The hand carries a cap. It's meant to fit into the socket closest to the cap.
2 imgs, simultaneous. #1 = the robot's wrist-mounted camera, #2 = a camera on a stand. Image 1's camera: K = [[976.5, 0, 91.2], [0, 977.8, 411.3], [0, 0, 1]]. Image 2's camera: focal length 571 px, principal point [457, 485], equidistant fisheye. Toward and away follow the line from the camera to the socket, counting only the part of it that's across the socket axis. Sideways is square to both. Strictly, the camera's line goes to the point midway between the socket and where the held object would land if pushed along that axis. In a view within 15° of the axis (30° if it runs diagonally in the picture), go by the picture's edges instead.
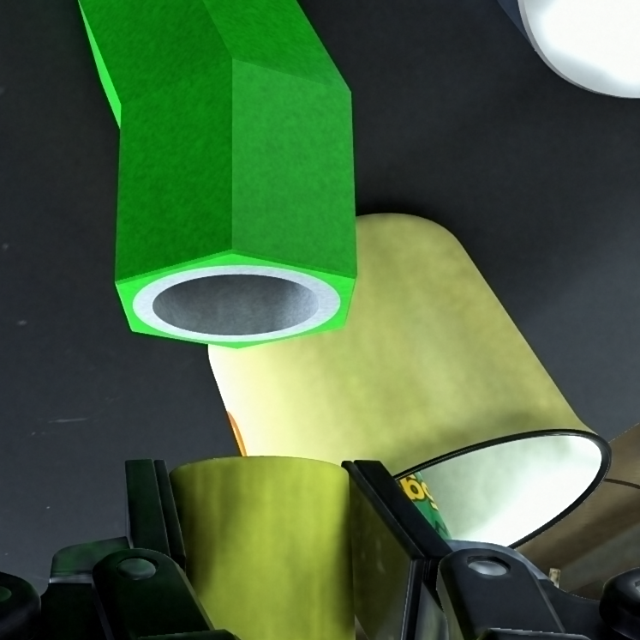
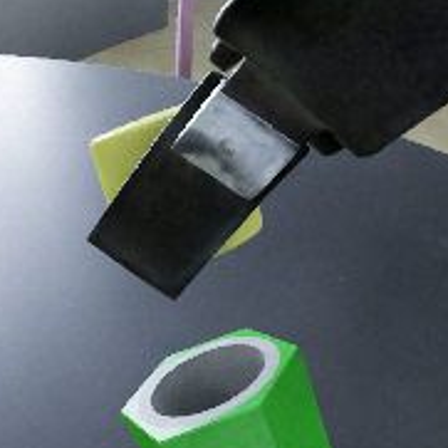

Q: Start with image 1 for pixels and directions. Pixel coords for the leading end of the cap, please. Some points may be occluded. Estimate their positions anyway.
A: [257, 476]
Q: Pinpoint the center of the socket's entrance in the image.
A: [234, 307]
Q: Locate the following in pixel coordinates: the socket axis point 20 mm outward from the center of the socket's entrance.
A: [234, 409]
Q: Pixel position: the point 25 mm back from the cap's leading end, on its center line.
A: [260, 626]
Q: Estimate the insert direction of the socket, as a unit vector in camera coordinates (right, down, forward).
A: [0.04, -0.96, 0.26]
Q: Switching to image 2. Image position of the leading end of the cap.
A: [195, 243]
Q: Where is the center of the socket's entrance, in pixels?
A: [206, 377]
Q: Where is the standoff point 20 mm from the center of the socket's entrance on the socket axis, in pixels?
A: [179, 307]
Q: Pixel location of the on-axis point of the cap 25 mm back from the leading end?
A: [164, 135]
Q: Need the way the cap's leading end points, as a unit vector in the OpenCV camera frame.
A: [0.08, 0.70, 0.71]
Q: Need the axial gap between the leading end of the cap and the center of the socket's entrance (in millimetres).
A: 34.3 mm
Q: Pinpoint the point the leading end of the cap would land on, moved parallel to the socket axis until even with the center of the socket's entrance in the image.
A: [240, 373]
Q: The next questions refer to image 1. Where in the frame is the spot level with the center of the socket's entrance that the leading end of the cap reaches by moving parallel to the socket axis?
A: [256, 288]
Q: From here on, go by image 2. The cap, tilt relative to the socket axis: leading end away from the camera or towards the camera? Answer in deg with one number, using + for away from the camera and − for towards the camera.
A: 1.0
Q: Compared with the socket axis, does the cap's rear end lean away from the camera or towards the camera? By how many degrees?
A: towards, 1.0 deg
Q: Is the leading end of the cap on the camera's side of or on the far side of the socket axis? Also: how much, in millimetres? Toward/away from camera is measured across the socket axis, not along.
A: camera's side, 5.2 mm
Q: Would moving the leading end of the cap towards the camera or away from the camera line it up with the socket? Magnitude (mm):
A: away, 5.2 mm
